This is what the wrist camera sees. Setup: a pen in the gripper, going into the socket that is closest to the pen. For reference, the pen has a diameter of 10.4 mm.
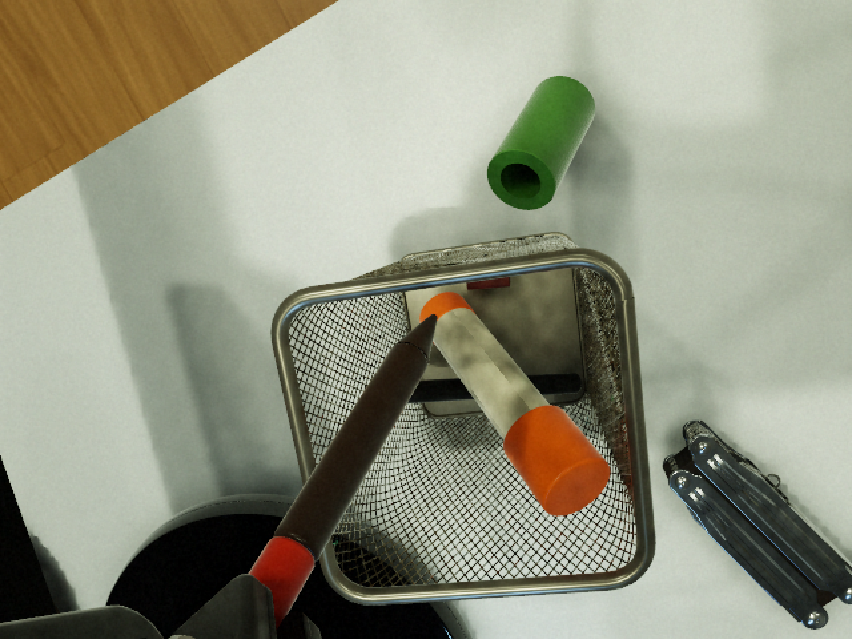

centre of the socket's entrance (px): (520, 181)
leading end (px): (434, 316)
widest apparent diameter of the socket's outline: 43 px
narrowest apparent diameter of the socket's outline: 33 px
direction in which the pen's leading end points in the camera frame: [0.38, -0.63, 0.68]
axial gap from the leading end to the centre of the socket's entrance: 56 mm
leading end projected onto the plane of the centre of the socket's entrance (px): (506, 191)
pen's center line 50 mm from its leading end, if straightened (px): (346, 468)
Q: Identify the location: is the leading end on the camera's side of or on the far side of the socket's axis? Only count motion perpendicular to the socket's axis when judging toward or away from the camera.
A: far side
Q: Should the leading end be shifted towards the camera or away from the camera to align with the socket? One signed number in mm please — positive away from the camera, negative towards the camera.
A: -7
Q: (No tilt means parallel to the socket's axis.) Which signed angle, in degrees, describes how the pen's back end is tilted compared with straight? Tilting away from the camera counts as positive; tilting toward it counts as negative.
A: -6°
